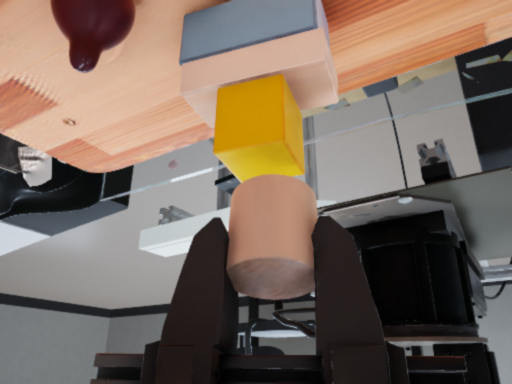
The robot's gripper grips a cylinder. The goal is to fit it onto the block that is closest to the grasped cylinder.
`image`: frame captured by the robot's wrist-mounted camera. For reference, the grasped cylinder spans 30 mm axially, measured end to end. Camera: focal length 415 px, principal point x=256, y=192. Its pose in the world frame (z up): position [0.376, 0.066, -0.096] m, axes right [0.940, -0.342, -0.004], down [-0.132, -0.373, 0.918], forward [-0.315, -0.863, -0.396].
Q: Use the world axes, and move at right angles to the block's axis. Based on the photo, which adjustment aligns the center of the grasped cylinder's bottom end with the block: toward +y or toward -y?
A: -y
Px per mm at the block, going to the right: 2.6
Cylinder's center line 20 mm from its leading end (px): x=272, y=251

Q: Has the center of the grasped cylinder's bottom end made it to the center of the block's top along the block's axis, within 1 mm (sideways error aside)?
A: No

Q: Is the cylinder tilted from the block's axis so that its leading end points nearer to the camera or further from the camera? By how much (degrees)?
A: 14 degrees further
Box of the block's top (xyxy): [211, 140, 305, 184]
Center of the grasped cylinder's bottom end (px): x=273, y=200
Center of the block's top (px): x=261, y=164
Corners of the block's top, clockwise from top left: x=211, y=153, x=285, y=140, x=305, y=175, x=241, y=184

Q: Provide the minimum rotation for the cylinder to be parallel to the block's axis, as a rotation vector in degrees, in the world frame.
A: [14, -3, 0]

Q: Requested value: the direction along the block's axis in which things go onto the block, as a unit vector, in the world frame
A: [0.00, 0.00, -1.00]

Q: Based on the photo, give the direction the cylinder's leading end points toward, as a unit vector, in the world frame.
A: [-0.05, -0.25, -0.97]

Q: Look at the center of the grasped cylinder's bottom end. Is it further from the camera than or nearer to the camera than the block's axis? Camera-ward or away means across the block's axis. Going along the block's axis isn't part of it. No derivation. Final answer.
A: Nearer
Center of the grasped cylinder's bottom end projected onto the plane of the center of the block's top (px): x=273, y=150

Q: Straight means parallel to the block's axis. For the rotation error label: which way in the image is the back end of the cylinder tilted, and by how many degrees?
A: Left, 2°

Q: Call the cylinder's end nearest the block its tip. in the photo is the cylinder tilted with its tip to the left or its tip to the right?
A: right
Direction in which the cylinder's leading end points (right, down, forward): [0.04, -0.79, 0.61]
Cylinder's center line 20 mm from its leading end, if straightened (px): x=274, y=257
